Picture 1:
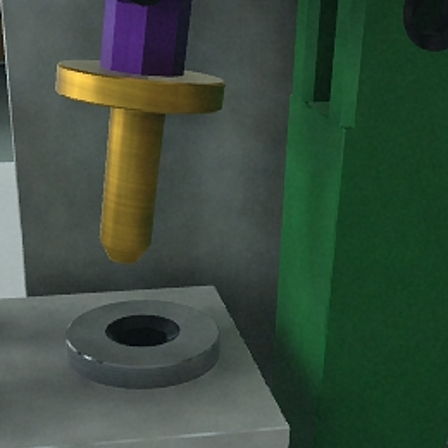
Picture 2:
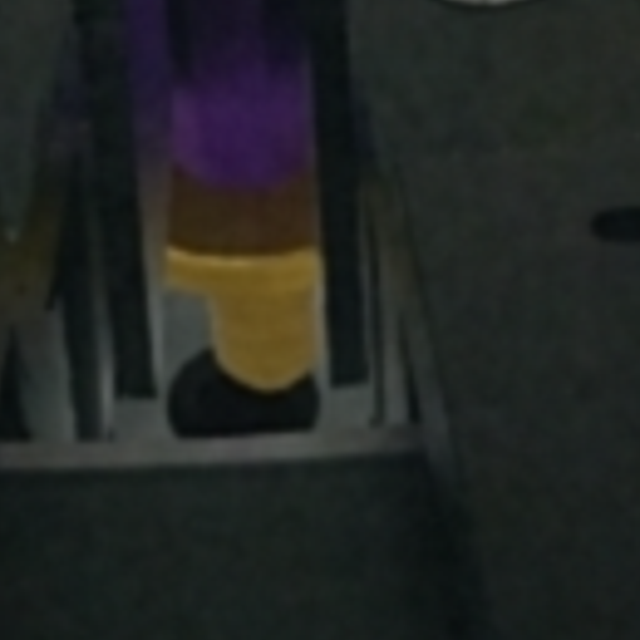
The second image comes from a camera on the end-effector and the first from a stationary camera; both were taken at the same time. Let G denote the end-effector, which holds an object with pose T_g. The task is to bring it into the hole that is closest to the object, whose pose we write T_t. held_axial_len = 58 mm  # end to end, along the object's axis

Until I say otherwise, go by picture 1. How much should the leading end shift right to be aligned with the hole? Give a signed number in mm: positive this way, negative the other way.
2.8

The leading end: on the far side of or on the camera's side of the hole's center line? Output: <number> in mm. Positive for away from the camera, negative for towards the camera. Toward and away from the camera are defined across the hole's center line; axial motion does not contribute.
-4.5

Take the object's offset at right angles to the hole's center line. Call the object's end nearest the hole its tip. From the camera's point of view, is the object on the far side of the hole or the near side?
The near side

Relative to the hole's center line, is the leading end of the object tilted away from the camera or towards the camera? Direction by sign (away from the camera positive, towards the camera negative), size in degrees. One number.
-3.3

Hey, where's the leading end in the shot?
[123, 258]

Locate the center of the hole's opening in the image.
[142, 330]

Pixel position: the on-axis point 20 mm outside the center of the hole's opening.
[140, 215]

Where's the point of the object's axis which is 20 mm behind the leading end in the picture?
[136, 128]

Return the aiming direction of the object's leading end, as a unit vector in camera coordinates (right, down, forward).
[-0.11, 0.91, 0.39]

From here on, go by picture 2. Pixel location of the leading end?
[270, 366]

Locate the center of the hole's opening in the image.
[242, 403]

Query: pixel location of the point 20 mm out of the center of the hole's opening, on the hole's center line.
[226, 284]

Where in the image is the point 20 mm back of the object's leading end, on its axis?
[255, 202]

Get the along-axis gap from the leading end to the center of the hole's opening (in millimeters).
14.5

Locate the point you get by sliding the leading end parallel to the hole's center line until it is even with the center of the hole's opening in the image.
[279, 448]

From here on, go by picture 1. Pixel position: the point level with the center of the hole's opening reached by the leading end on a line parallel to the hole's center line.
[126, 342]

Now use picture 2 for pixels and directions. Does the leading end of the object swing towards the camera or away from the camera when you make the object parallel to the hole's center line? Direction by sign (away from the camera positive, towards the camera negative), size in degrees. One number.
7.5

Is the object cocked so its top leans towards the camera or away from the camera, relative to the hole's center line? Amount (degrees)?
7.5 deg away
